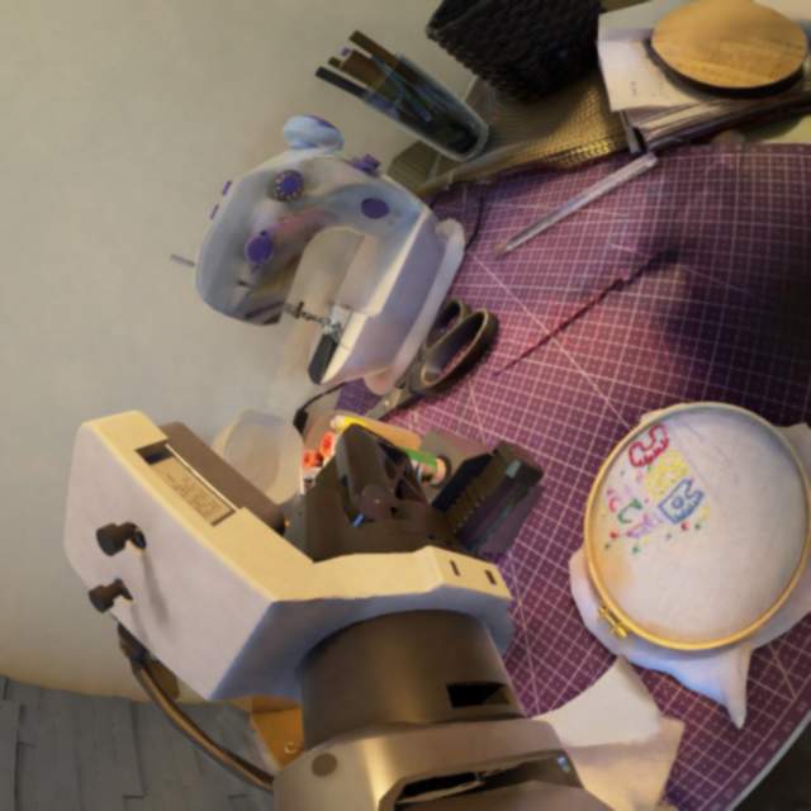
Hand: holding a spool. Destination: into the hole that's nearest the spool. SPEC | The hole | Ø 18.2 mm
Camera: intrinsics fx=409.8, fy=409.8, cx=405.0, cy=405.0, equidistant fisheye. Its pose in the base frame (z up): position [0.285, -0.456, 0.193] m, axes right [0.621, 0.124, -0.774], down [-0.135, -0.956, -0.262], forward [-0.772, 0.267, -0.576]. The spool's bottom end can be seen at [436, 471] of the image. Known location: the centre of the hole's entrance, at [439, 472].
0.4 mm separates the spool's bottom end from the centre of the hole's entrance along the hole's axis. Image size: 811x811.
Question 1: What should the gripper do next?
Move the spool 0.2 cm towards the camera. Then guide it straight in.

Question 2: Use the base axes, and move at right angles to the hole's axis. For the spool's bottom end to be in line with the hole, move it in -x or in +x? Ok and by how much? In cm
0.2 cm +x

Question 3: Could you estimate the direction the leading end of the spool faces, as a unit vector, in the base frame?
[0.00, 0.01, -1.00]

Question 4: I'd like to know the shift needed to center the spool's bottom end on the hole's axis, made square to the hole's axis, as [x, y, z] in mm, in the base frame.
[1.8, -0.3, 0.0]

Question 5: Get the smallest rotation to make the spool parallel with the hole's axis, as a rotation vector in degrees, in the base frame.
[0, 0, 0]
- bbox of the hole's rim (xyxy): [427, 455, 452, 489]
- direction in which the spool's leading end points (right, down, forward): [0.78, 0.25, 0.57]
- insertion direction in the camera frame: [0.77, 0.26, 0.58]
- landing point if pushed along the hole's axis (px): [437, 471]
